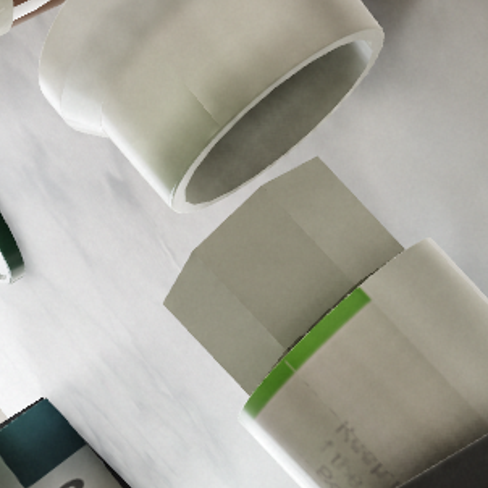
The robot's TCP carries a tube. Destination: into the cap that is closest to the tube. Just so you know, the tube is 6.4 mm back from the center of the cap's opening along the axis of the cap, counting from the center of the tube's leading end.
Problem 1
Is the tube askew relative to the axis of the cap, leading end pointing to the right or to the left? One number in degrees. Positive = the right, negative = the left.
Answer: -4

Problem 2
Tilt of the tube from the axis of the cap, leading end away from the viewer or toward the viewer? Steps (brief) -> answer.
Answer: Leading end at (247, 236)
30 mm back along its center line: (436, 438)
If it were straight, that would be at (421, 448)
The difference has a component of 3.1 px toward the viewer
At about 1.23 px/mm, that's 3.1 / 1.23 = 2.5 mm
Its rear end leans asin(2.5 / 30) = 5° that way, so its leading end points away from the viewer
Answer: away
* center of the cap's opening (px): (279, 125)
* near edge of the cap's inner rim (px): (264, 95)
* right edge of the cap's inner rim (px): (373, 47)
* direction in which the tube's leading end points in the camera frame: [-0.68, -0.73, -0.01]
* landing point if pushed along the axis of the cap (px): (209, 190)
